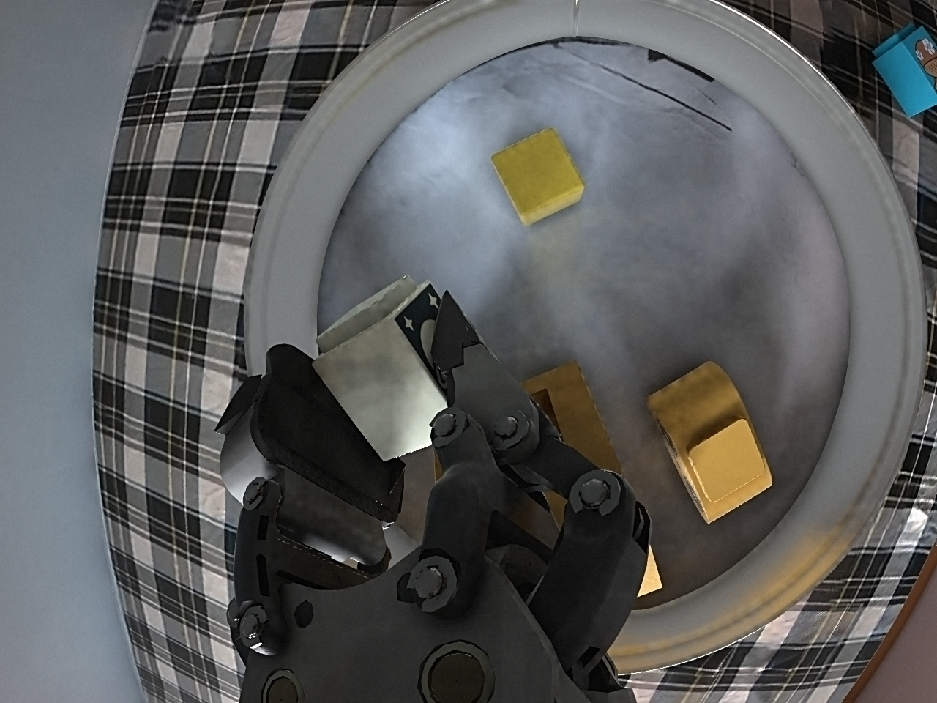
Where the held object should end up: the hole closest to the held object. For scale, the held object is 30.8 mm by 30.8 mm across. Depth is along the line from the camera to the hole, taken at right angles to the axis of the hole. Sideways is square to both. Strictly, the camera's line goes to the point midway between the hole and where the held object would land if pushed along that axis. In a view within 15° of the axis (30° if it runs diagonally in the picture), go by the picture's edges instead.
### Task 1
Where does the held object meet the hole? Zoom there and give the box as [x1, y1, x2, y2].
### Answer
[270, 240, 640, 610]
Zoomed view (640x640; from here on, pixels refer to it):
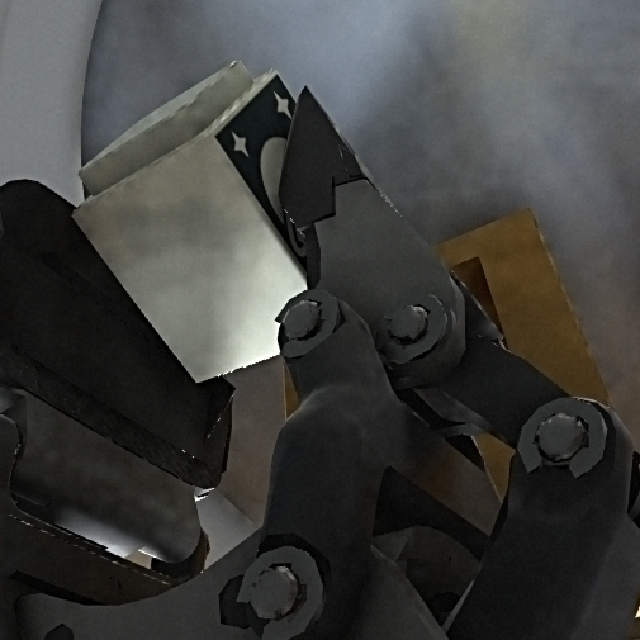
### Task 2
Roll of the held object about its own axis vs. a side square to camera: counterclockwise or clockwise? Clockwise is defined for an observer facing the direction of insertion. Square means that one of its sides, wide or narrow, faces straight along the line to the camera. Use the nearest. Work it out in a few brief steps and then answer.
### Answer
Across its leading end, its midline runs from [227, 334] to [364, 278]
Square to the camera, that would run from [221, 357] to [363, 258]
So it's rolled about 34° clockwise
So: clockwise
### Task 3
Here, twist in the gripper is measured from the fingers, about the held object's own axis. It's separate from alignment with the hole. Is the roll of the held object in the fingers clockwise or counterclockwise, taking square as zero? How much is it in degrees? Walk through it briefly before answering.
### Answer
Across its leading end, its midline runs from [227, 334] to [364, 278]
Square in the fingers, that would run from [223, 342] to [367, 270]
So it's rolled about 10° clockwise
So: clockwise, 10 degrees
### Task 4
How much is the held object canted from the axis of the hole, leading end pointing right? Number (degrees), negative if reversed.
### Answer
1
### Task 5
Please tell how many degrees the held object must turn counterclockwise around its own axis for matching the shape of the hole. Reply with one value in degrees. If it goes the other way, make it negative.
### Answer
12
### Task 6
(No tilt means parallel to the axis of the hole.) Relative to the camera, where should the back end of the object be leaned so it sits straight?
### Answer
Toward the camera
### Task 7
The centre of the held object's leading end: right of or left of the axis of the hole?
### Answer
left
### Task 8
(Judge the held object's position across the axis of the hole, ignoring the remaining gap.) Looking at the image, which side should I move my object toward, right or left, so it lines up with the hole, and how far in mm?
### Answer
Right, 16.0 mm
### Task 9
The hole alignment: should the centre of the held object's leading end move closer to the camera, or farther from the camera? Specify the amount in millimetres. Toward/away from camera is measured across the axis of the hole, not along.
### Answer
farther, 0.4 mm
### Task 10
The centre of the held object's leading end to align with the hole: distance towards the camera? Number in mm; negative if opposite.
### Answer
-0.4
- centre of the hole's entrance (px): [417, 341]
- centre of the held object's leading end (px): [292, 307]
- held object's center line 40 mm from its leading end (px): [162, 119]
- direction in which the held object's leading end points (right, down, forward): [0.52, 0.81, 0.26]
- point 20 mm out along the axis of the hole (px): [378, 275]
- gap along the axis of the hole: 25.2 mm
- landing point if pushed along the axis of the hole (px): [351, 387]
